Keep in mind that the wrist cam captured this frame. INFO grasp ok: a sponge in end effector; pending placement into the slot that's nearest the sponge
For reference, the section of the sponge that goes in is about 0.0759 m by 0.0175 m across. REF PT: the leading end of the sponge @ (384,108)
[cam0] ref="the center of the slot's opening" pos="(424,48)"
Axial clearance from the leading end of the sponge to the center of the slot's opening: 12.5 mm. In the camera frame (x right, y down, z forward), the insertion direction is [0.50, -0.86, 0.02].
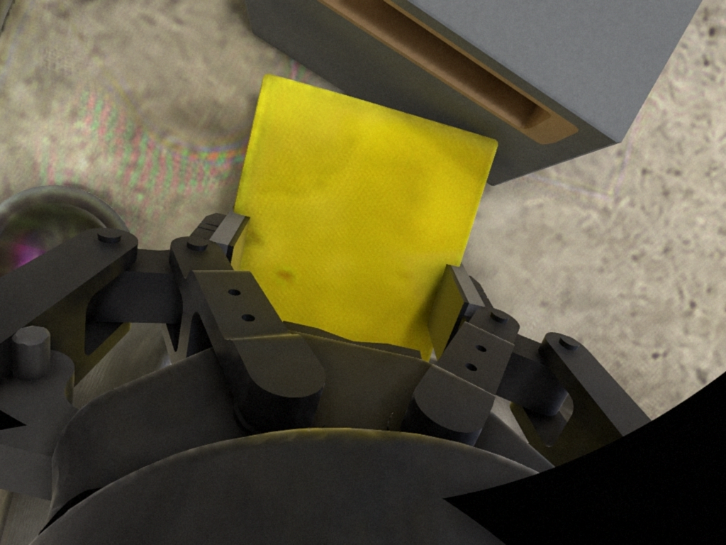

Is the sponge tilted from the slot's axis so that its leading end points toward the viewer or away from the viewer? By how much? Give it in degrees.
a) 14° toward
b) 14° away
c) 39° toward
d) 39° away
a
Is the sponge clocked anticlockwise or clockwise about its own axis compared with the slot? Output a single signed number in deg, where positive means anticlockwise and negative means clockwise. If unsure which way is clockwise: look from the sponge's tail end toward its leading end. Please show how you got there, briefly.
Across its leading end, its midline runs from (267,73) to (493,140)
Matched to the slot, that would run from (268,74) to (496,140)
So it's rolled about 4° clockwise
Final answer: -4
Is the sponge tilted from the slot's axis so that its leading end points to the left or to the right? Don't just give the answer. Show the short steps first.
Leading end at (384,108)
50 mm back along its center line: (344,257)
If it were straight, that would be at (304,245)
The difference has a component of 42.3 px to the right
At about 3.07 px/mm, that's 42.3 / 3.07 = 13.8 mm
Its tail end leans asin(13.8 / 50) = 16° that way, so its leading end points to the left
Final answer: Left
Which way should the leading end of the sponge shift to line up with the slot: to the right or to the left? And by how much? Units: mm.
Right, 1.1 mm
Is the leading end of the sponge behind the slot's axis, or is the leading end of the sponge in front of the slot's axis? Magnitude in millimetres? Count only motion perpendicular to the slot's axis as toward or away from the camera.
Behind, 21.0 mm
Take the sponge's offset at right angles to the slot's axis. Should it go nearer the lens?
Yes
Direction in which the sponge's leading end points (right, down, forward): [0.26, -0.93, -0.24]
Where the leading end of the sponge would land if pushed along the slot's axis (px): (404,74)
